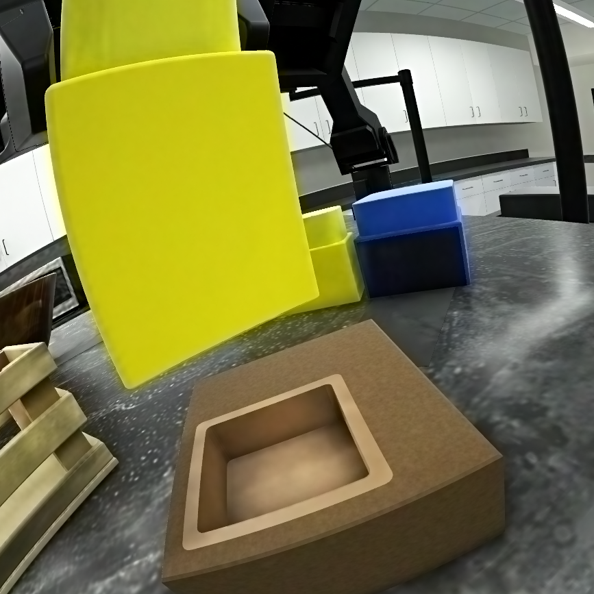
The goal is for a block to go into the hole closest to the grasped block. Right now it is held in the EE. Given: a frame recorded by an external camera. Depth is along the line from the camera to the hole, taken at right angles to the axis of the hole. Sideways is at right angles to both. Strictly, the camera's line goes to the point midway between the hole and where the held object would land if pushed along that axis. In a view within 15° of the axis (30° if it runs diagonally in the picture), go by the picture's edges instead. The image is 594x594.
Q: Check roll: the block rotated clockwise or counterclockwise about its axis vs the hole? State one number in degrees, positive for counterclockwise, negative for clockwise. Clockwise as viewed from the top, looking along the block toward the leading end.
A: +25
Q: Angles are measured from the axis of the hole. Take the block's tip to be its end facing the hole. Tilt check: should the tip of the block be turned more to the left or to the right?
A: right
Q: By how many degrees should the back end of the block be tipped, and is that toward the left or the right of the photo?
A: 3°, toward the left.
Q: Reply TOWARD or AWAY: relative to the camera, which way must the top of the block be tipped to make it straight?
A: AWAY
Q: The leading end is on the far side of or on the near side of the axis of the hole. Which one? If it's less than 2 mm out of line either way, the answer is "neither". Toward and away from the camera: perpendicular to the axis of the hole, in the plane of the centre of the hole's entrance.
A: near side
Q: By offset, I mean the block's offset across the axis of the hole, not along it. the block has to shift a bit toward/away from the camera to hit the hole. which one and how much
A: away, 3.7 mm
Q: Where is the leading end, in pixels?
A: x=200, y=317
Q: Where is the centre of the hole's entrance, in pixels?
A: x=271, y=448
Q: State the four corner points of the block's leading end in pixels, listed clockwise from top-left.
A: x=114, y=334, x=245, y=276, x=323, y=296, x=127, y=393
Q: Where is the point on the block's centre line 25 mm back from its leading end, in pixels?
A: x=160, y=173
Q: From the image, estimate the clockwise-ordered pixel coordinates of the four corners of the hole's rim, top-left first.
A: x=206, y=427, x=330, y=382, x=372, y=474, x=196, y=534
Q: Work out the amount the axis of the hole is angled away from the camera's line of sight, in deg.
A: 54
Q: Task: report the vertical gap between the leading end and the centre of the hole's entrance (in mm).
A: 33.6
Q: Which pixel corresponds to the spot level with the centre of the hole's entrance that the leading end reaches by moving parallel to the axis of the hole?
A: x=271, y=460
